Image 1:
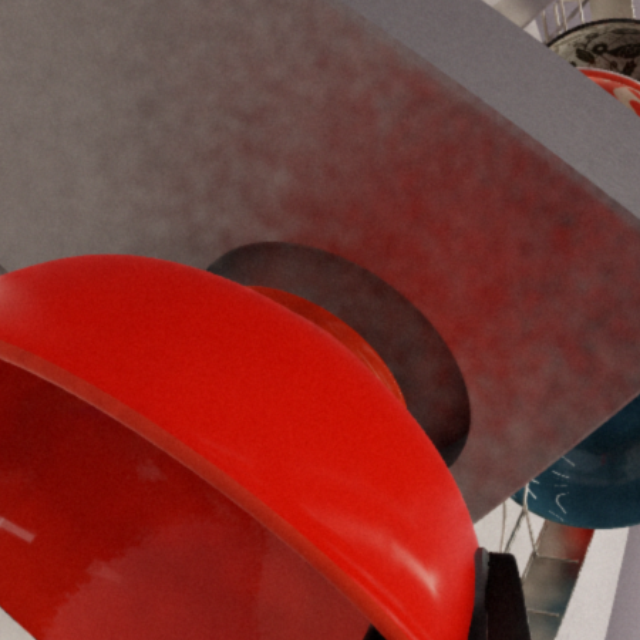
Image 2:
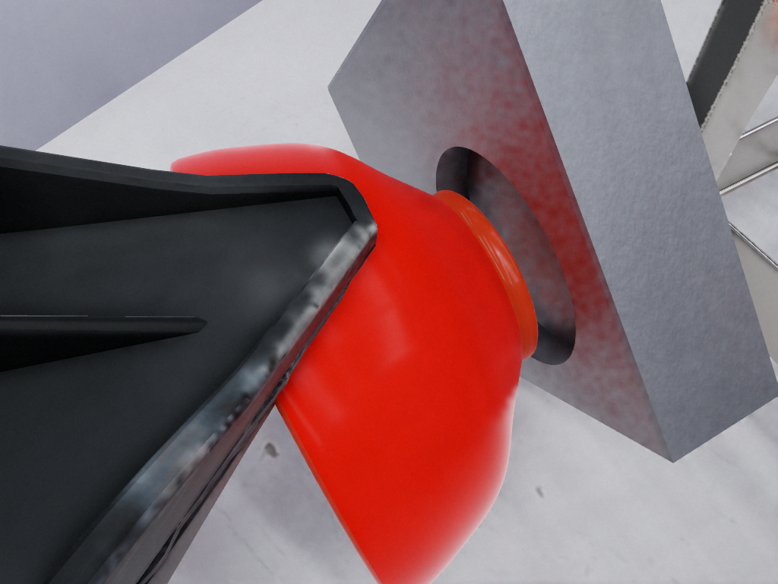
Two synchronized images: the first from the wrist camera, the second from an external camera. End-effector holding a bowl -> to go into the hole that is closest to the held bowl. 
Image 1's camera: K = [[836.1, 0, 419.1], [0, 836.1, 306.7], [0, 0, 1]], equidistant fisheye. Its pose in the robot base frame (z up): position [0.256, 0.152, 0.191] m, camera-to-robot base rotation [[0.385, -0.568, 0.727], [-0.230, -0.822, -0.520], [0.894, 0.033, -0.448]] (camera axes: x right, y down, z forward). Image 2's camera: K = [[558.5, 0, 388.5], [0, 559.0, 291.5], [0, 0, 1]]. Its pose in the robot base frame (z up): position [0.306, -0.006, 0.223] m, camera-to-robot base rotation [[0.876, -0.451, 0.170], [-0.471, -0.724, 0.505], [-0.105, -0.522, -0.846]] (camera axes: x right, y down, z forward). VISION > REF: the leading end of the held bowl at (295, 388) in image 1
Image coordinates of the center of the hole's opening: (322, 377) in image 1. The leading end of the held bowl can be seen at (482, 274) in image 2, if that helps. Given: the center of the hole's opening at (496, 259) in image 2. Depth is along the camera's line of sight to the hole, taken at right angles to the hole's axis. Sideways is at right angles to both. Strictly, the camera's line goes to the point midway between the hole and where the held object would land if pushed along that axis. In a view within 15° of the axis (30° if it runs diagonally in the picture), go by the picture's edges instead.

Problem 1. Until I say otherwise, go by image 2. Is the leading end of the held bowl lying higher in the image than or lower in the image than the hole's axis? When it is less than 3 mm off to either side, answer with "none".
none
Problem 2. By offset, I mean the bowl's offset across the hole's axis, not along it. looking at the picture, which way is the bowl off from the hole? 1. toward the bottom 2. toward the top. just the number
1
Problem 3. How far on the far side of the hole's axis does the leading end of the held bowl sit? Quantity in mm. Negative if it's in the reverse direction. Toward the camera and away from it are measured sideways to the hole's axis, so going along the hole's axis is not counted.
3.6
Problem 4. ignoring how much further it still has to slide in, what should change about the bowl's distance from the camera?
make it closer
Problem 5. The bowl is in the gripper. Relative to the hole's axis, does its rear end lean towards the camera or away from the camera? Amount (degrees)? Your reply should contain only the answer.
0 deg
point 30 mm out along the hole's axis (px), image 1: (243, 483)
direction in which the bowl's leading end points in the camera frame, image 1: [0.38, -0.57, 0.73]
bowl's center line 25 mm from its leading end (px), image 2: (400, 317)
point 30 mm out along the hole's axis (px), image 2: (396, 311)
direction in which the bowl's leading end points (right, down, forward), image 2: [0.87, -0.45, 0.18]
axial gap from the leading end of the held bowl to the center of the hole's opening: 4.1 mm
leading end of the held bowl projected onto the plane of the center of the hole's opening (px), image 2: (495, 267)
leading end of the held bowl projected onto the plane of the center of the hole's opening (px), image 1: (305, 375)
